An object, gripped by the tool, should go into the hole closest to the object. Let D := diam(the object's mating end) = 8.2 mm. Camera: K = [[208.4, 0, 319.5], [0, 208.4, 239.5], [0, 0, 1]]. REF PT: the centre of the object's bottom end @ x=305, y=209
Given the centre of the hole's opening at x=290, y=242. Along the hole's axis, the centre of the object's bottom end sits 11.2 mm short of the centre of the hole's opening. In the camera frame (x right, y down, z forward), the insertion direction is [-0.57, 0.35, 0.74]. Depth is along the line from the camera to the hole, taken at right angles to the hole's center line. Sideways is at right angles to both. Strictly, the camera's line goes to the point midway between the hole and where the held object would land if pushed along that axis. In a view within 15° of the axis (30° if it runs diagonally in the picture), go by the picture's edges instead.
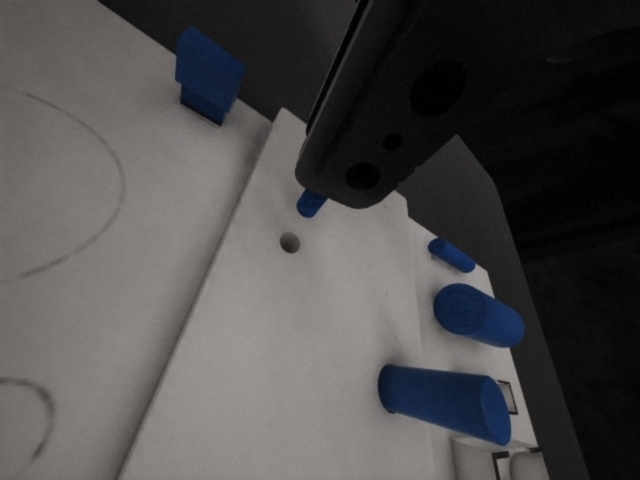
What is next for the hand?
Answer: Tilt the object's tail end 8° toward the bottom of the picture and 5° further from the camera, pivoting on its leading end. Shift the object 6 mm toward the bottom of the picture and 8 mm nearer to the camera. Then slide it straight in.
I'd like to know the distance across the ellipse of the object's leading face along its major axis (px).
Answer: 22
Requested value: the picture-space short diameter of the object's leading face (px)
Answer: 16
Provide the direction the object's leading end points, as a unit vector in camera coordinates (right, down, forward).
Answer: [-0.42, 0.42, 0.80]
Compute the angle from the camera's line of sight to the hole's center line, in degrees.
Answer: 35
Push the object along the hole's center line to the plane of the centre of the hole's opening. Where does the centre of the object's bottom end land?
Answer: x=292, y=221
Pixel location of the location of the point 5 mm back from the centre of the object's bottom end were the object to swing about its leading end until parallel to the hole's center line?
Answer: x=312, y=202
